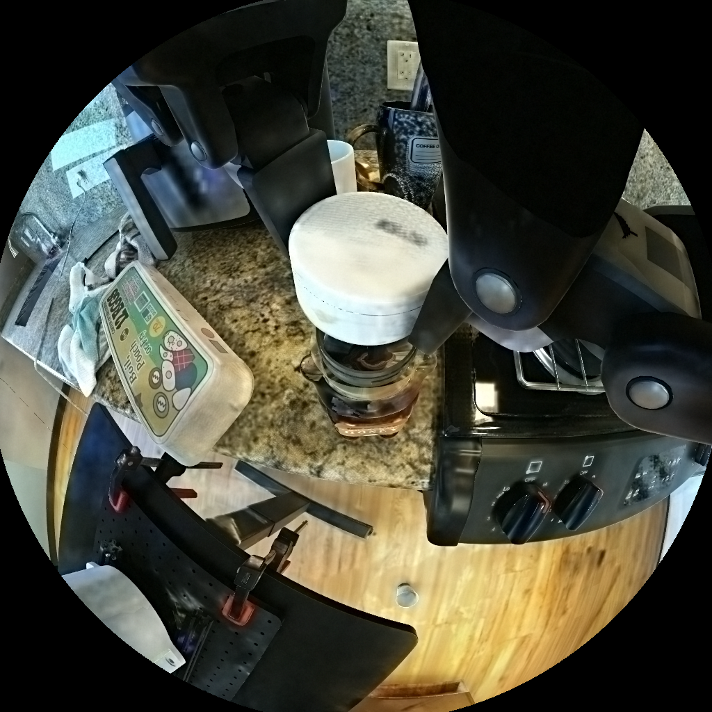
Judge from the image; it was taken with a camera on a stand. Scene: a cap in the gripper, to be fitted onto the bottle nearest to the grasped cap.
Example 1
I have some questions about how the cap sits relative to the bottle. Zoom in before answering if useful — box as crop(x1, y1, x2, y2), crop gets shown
crop(240, 150, 490, 400)
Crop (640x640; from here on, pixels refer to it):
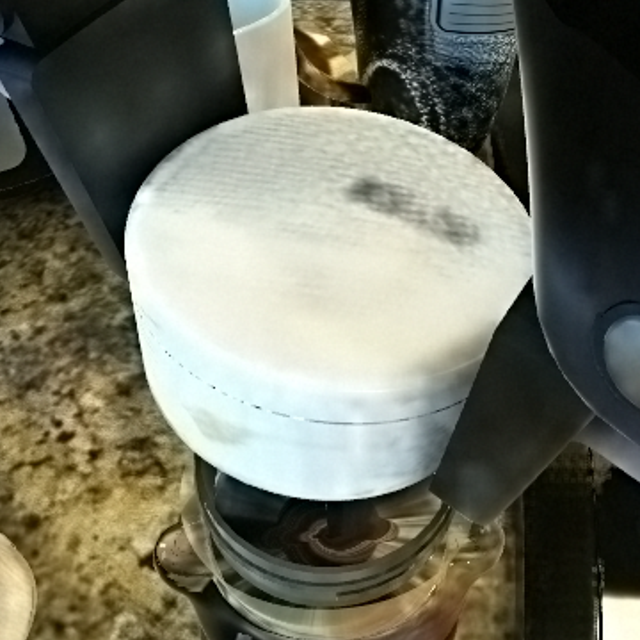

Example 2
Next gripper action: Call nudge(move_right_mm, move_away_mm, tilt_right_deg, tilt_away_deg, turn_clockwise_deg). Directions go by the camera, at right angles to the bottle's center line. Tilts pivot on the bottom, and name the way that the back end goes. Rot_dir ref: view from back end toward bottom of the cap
nudge(0.3, -8.0, -6, 3, 0)

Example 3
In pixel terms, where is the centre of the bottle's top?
x=327, y=446

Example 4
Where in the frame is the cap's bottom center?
x=322, y=337

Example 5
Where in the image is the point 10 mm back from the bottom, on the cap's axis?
x=331, y=279

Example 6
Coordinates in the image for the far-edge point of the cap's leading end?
x=321, y=218

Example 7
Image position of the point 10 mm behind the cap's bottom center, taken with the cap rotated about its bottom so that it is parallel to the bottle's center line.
x=321, y=275

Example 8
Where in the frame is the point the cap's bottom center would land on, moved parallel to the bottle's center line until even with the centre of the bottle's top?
x=324, y=393
